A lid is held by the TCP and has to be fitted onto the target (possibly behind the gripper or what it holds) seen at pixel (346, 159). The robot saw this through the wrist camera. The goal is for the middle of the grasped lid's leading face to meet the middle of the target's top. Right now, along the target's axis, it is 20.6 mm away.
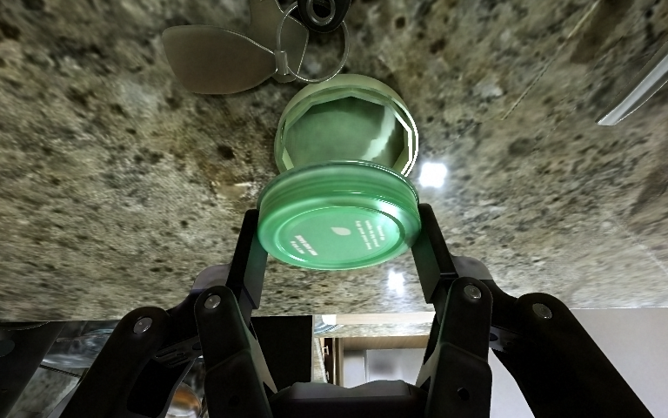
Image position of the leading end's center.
[338, 213]

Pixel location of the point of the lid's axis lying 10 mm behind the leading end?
[338, 233]

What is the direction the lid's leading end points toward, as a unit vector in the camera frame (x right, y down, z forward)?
[-0.03, -0.83, 0.56]

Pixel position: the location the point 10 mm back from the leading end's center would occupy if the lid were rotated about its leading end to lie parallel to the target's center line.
[338, 231]

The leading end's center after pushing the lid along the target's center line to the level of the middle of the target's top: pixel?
[336, 183]

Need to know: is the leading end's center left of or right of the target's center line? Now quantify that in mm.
Left, 5 mm

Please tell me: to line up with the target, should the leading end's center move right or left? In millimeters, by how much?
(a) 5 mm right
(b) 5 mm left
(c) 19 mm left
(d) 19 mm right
a

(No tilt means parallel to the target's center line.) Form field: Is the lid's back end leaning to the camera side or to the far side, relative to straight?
The back end leans 9° to the far side.

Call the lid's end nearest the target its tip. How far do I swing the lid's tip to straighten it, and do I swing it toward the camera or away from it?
9°, away from the camera

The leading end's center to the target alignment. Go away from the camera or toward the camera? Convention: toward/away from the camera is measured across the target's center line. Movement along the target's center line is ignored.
Toward

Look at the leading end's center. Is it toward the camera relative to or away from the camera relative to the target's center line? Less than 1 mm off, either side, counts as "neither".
Away

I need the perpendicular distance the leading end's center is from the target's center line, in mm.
16 mm
